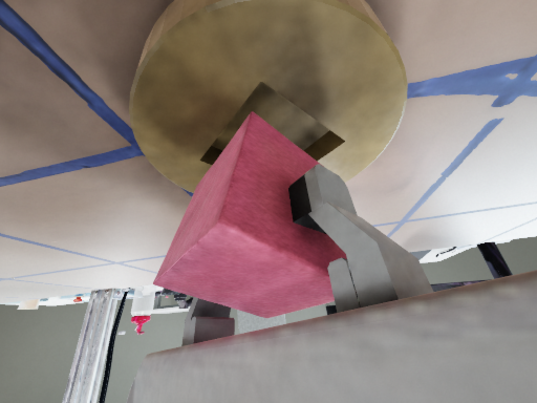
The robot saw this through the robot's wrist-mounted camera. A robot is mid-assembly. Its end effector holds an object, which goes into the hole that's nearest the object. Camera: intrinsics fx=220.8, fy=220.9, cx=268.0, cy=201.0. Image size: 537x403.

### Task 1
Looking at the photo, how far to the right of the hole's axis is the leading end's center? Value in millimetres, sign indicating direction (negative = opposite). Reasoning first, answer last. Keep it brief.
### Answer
Leading end at (265, 182), hole at (271, 151)
Gap along the axis ≈ 19.4 mm
Pushed straight in, it lands at (263, 155)
Its miss has a component of 8.3 px to the left
Scale that way ≈ 1.7 px/mm
Offset = 8.3 / 1.7 = 4.9 mm
Final answer: -4.9
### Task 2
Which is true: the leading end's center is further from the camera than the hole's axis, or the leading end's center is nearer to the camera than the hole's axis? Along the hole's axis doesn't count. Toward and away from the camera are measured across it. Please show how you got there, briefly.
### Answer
Leading end at (265, 182), hole at (271, 151)
Gap along the axis ≈ 19.4 mm
Pushed straight in, it lands at (263, 155)
Its miss has a component of 3.3 px further from the camera
Scale that way ≈ 1.11 px/mm
Offset = 3.3 / 1.11 = 3.0 mm
Final answer: further
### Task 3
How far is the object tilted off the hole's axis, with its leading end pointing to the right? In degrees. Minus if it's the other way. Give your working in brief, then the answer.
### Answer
Leading end at (265, 182)
50 mm back along its center line: (255, 267)
If it were straight, that would be at (274, 276)
The difference has a component of 16.5 px to the left
At about 2.34 px/mm, that's 16.5 / 2.34 = 7.1 mm
Its rear end leans asin(7.1 / 50) = 8° that way, so its leading end points to the right
Final answer: +8
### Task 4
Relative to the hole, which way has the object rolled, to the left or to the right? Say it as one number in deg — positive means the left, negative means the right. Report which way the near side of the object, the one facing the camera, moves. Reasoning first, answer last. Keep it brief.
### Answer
Across its leading end, its midline runs from (218, 153) to (303, 206)
Matched to the hole, that would run from (219, 153) to (303, 206)
So it's rolled about 1° to the left
Final answer: +1
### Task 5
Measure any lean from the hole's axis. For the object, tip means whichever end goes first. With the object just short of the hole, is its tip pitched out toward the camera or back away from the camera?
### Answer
Back away from the camera
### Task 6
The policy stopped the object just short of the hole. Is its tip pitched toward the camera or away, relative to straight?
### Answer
Its tip is pitched away from the camera.
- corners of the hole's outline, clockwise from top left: (261, 81), (346, 141), (276, 188), (198, 161)
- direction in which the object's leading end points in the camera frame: [0.08, -0.74, 0.67]
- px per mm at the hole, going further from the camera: 1.1
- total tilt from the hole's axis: 17°
